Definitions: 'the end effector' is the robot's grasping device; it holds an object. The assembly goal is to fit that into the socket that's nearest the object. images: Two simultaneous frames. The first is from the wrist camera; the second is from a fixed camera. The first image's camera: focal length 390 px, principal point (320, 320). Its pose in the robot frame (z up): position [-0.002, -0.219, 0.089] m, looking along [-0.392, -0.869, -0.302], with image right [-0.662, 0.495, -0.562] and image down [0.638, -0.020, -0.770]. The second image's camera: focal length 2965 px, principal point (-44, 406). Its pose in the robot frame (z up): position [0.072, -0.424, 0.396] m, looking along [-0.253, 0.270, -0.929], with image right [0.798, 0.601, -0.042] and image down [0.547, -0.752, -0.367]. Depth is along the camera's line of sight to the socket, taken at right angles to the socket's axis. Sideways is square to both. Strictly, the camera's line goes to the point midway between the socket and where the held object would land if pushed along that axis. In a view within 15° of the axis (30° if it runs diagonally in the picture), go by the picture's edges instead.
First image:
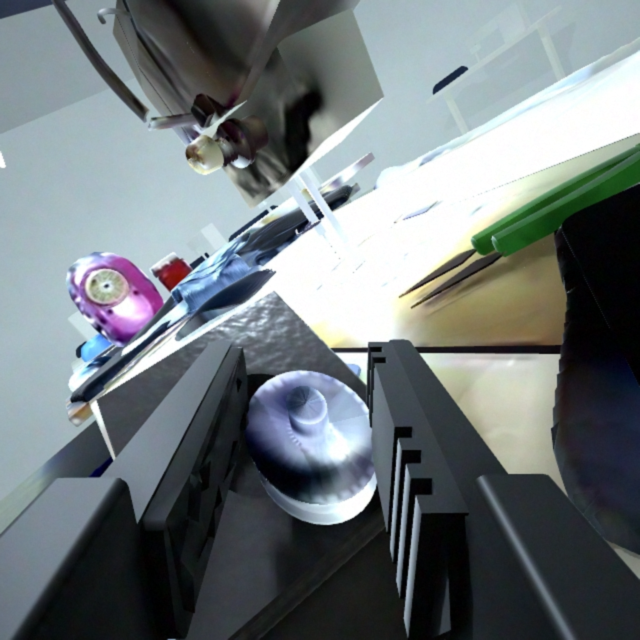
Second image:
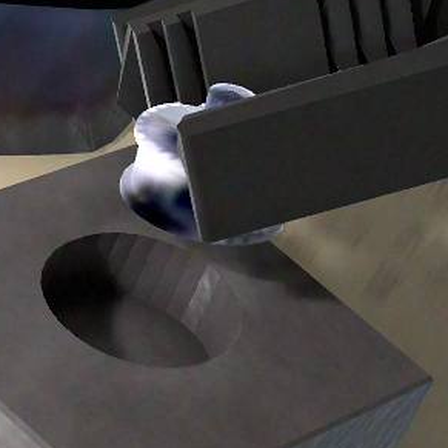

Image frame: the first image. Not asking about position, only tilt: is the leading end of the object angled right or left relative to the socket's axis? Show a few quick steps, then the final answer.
Leading end at (314, 454)
10 mm back along its center line: (313, 429)
If it were straight, that would be at (303, 431)
The difference has a component of 9.1 px right
At about 6.21 px/mm, that's 9.1 / 6.21 = 1.5 mm
Its tail end leans asin(1.5 / 10) = 9° that way, so its leading end points left
Answer: left
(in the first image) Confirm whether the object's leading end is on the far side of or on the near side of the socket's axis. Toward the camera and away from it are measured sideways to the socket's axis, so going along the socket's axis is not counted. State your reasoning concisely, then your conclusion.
The first image: leading end at (314, 454), socket at (256, 428)
The second image: leading end at (202, 202), socket at (142, 298)
Let g be the gap along the axis, d the offset away from the first image's camera, and s the offset to the right in the first image
s ≈ 7.0 mm
In the first image it looks -10.0 mm out along the axis: 0.51 g + 0.86 d - 0.07 s = -10.0
In the second image it looks 14.4 mm out along the axis: 0.83 g - 0.47 d + 0.29 s = 14.4
Solving: g = 6.5 mm, d = -14.9 mm
Answer: near side
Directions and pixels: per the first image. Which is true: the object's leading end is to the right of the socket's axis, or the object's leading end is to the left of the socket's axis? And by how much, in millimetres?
right, 7.0 mm
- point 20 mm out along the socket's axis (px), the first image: (223, 379)
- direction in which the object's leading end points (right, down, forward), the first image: [0.02, 0.67, 0.74]
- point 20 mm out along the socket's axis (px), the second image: (200, 173)
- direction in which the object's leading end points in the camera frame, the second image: [-0.26, 0.83, 0.49]
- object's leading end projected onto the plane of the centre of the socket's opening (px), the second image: (184, 240)
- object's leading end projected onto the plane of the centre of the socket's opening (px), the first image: (320, 467)
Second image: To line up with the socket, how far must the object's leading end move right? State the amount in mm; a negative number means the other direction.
-1.8
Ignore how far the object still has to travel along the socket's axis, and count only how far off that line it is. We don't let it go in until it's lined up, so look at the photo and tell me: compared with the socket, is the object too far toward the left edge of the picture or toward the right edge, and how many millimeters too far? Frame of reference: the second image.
Toward the right edge, 1.8 mm
